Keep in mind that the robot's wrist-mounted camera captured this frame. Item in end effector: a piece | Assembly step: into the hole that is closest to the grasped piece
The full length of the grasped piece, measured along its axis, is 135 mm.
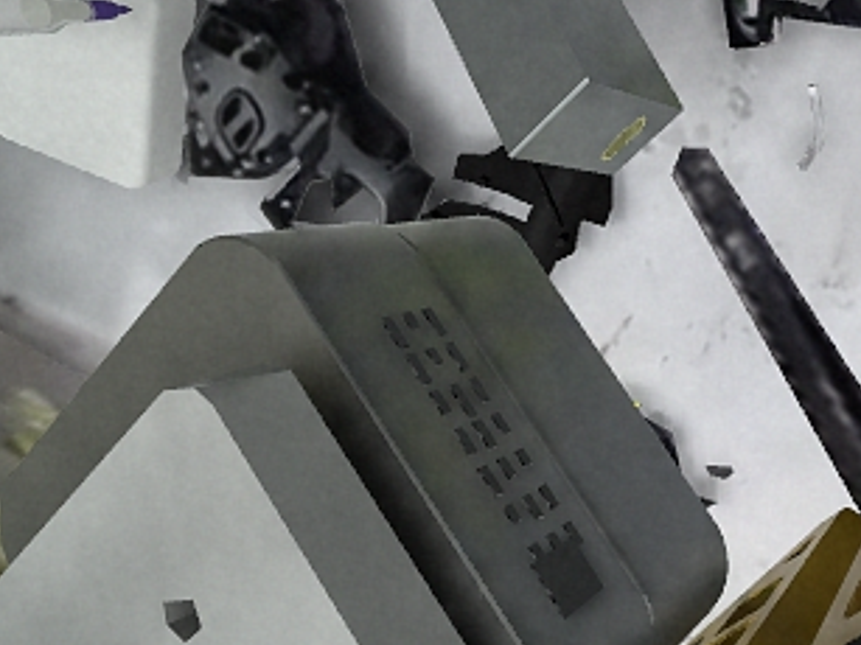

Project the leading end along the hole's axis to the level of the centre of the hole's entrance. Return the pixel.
[660, 113]
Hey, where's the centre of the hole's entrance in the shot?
[623, 138]
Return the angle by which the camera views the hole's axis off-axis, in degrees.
60.1°
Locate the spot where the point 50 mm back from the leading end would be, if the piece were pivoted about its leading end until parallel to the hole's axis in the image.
[792, 345]
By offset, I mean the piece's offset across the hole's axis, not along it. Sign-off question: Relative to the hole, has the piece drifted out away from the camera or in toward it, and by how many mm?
In toward the camera, 2 mm
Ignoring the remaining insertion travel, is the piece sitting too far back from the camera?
No.
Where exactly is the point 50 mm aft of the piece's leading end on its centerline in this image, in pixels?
[798, 342]
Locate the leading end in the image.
[680, 149]
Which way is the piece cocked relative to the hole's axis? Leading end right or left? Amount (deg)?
Left, 1.7°
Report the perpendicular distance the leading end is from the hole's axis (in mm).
10 mm
